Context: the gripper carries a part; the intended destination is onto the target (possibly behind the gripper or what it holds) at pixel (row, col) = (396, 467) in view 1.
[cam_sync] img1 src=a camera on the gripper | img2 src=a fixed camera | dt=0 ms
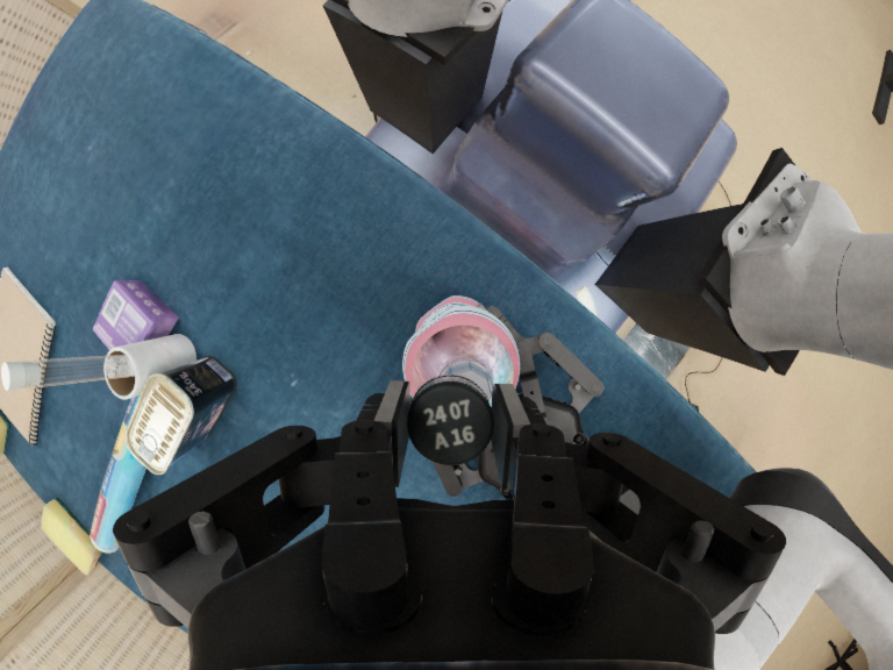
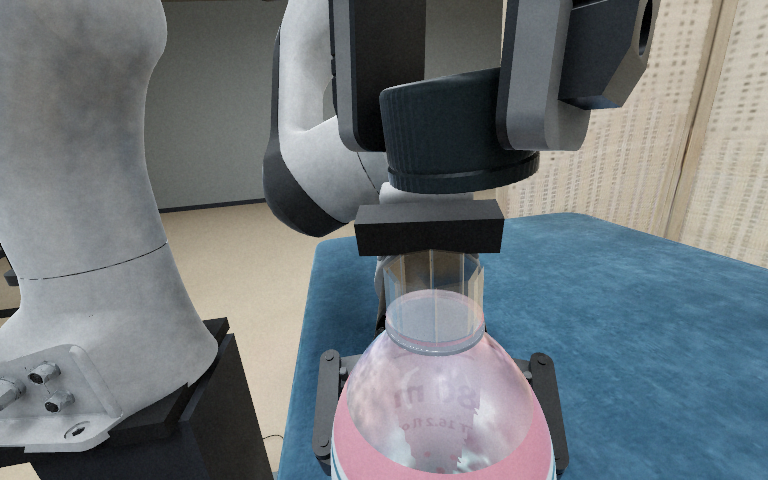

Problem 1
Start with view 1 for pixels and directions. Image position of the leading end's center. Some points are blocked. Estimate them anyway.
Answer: (450, 414)

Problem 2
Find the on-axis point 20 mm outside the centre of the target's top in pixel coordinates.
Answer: (470, 410)

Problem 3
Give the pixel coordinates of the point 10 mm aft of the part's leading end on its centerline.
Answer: (450, 419)

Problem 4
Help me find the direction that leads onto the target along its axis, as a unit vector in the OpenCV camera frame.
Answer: [-0.01, -0.14, 0.99]

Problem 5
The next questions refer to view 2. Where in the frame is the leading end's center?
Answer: (459, 172)

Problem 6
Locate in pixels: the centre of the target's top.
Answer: (432, 266)

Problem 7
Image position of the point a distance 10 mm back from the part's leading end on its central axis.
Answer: (457, 124)

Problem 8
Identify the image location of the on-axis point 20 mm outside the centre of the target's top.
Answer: (430, 189)

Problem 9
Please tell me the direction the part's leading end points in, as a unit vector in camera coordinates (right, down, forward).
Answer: [0.16, 0.90, 0.41]

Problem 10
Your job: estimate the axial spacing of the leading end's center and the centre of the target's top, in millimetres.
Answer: 24.3

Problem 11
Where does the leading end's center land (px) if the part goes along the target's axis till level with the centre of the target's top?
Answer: (459, 273)

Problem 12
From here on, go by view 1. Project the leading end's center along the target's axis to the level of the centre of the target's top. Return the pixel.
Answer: (449, 396)

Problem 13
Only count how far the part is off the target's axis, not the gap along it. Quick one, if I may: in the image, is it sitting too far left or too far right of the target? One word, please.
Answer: left

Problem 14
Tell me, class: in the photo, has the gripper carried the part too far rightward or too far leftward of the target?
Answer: It has carried it too far leftward.

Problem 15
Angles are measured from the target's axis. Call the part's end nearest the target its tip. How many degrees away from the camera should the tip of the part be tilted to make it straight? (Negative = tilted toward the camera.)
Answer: -7°

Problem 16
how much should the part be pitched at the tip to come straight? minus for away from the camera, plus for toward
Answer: +7°

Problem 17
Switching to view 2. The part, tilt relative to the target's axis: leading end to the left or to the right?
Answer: Right

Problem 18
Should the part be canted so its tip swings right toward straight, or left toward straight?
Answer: Left

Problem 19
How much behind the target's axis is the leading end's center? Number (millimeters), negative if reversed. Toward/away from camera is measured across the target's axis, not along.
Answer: -4.2

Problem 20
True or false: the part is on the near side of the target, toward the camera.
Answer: True
